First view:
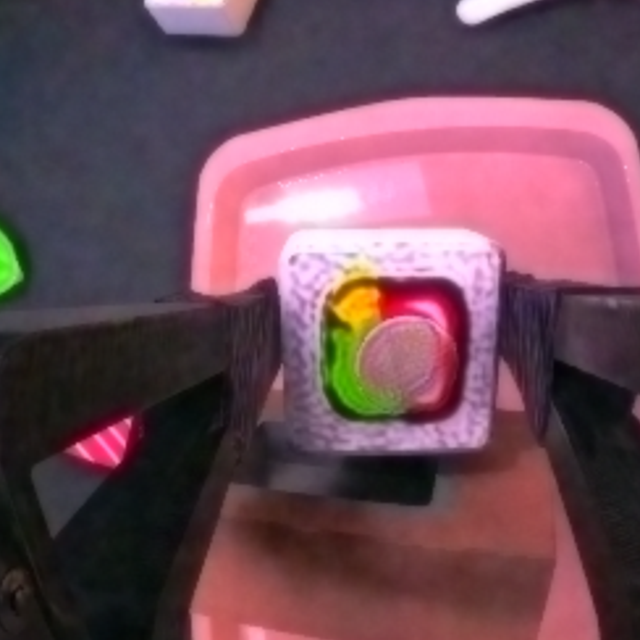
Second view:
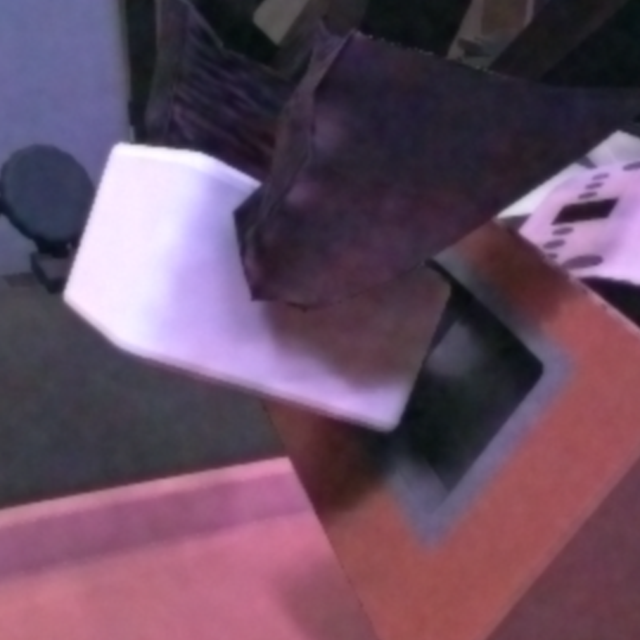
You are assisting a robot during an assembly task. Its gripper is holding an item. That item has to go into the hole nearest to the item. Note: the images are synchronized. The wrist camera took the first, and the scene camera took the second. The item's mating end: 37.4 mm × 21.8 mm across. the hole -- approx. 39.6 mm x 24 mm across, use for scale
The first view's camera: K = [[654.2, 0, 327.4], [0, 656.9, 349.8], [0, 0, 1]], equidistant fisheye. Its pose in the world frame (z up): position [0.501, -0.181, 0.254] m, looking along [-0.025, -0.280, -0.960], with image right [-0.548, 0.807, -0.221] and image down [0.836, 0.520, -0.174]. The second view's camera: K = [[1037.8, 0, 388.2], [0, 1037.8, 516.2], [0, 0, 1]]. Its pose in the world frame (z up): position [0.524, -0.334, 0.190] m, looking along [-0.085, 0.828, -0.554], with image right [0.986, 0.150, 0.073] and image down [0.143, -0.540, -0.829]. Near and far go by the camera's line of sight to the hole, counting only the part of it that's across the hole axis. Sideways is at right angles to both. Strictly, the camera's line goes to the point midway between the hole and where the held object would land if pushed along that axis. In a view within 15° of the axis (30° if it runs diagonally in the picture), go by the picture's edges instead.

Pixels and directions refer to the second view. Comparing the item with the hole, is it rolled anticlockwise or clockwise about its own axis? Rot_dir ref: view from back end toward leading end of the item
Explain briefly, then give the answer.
Across its leading end, its midline runs from [343, 405] to [397, 265]
Matched to the hole, that would run from [336, 398] to [405, 270]
So it's rolled about 15° anticlockwise
So: anticlockwise

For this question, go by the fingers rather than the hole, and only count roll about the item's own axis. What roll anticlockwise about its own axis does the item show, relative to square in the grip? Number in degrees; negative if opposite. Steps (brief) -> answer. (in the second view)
Across its leading end, its midline runs from [343, 405] to [397, 265]
Square in the fingers, that would run from [340, 403] to [400, 267]
So it's rolled about 6° anticlockwise
So: 6

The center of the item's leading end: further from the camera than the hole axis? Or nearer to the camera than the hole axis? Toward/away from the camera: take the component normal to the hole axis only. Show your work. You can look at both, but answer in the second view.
The second view: leading end at [370, 336], hole at [430, 375]
The first view: leading end at [386, 435], hole at [336, 460]
Let g be the gap along the axis, d the offset away from the second view's camera, and s the offset downward in the second view
s ≈ -0.4 mm
In the second view it looks 10.2 mm out along the axis: 0.84 g + 0.54 d = 10.2
In the first view it looks 9.6 mm across the axis (right is positive): 1.0 d + 0.06 s = 9.6
Solving: g = 6.0 mm, d = 9.6 mm
So: further

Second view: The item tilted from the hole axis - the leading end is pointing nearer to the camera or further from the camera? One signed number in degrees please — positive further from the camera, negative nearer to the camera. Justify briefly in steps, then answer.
If it were straight, the item would be seen about 61° from end-on
It's seen about 62° from end-on
Its back end leans 62 - 61 = 1° further from the camera, so its leading end points nearer to the camera
So: -1

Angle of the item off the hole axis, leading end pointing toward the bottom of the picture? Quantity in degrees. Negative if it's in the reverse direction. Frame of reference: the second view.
-8

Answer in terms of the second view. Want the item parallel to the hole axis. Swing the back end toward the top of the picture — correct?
yes
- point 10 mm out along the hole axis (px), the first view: [335, 415]
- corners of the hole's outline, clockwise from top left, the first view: [262, 419], [443, 438], [429, 508], [220, 481]
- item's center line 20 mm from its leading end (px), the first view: [388, 333]
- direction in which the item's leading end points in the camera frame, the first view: [0.01, 0.96, 0.27]
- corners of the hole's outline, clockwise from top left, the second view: [431, 253], [548, 368], [429, 520], [339, 381]
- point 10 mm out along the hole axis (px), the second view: [375, 342]
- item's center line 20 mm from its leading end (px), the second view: [244, 286]
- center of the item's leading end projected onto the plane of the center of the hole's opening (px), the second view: [401, 355]
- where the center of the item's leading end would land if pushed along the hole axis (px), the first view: [385, 461]

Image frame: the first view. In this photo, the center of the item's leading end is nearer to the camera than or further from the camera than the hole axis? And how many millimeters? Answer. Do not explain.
0.5 mm nearer
